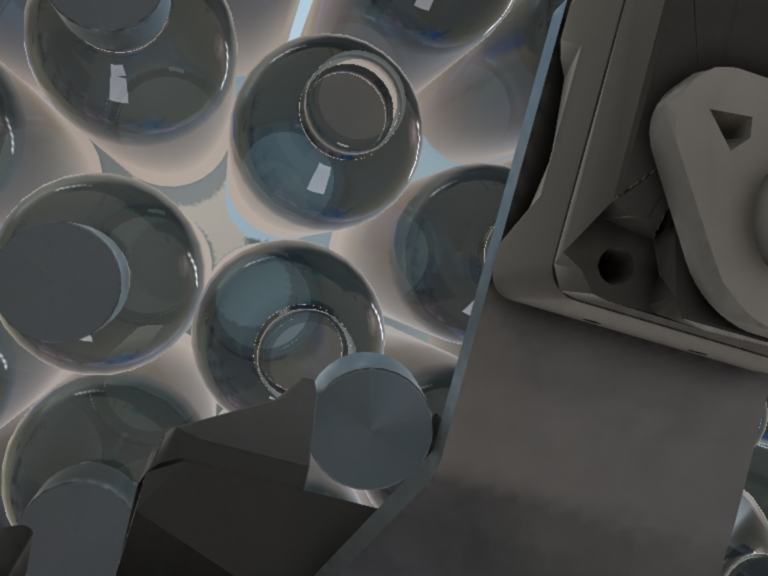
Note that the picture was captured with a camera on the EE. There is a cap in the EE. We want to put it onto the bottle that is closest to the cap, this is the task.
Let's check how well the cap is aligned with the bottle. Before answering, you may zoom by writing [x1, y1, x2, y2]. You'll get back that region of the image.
[240, 280, 520, 560]
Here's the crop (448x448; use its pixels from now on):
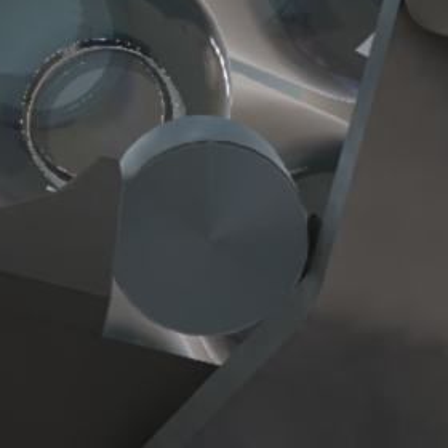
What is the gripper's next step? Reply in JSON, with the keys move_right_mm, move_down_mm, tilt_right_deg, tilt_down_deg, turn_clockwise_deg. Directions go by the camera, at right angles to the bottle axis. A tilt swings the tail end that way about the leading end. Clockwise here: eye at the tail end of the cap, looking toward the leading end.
{"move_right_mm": -12.1, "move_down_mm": -10.1, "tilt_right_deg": 6, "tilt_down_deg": -5, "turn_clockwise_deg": 0}
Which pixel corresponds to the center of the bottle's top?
x=111, y=130
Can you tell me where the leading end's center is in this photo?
x=200, y=206
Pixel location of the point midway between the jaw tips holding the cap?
x=202, y=224
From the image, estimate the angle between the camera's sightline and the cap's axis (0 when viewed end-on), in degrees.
17
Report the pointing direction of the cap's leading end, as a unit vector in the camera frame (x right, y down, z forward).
[-0.10, -0.13, 0.99]
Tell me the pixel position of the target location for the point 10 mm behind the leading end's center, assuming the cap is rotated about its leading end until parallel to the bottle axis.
x=212, y=219
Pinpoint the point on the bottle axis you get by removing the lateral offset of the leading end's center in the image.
x=119, y=141
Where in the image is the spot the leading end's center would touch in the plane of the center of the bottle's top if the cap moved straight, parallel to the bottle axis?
x=187, y=191
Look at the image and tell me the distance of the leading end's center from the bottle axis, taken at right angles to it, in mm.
15.8
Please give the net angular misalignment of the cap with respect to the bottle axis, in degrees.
8
